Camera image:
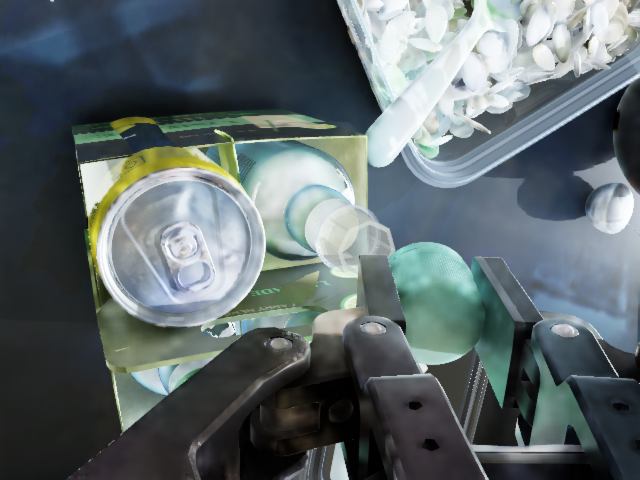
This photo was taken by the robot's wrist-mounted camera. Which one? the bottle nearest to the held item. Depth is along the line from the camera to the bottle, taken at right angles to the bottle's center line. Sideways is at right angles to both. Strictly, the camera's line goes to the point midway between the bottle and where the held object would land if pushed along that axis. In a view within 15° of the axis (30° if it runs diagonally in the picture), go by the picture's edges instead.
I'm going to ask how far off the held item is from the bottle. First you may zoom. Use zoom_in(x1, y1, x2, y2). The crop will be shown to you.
zoom_in(270, 150, 520, 400)
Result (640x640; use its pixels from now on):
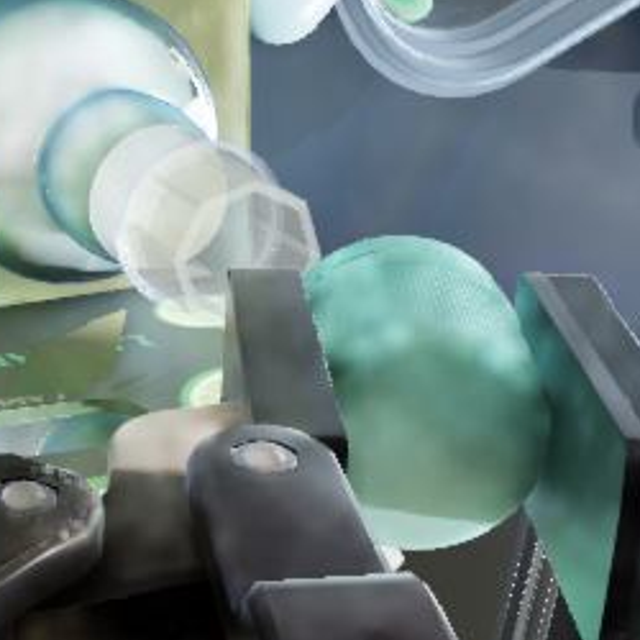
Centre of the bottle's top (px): (248, 258)
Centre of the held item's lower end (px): (390, 340)
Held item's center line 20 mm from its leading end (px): (423, 441)
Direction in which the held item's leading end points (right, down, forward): [-0.01, -0.42, 0.91]
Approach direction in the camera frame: [-0.36, -0.27, 0.89]
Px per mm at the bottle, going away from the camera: 6.7
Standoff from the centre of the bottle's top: 38.4 mm
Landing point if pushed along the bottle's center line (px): (240, 239)
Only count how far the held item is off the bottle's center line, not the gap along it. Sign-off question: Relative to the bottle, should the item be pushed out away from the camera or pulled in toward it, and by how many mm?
Out away from the camera, 2.6 mm
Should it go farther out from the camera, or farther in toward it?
Farther out from the camera, 2.6 mm.
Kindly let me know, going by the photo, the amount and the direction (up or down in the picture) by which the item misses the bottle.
Up, 1.4 mm
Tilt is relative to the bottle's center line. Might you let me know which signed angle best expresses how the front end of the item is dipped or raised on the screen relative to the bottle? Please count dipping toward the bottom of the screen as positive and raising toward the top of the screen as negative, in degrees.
-19°
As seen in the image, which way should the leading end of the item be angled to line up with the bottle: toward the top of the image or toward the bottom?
bottom
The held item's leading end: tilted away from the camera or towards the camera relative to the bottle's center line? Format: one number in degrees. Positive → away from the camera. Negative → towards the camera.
12
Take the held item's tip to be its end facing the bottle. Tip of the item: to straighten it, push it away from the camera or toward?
Toward
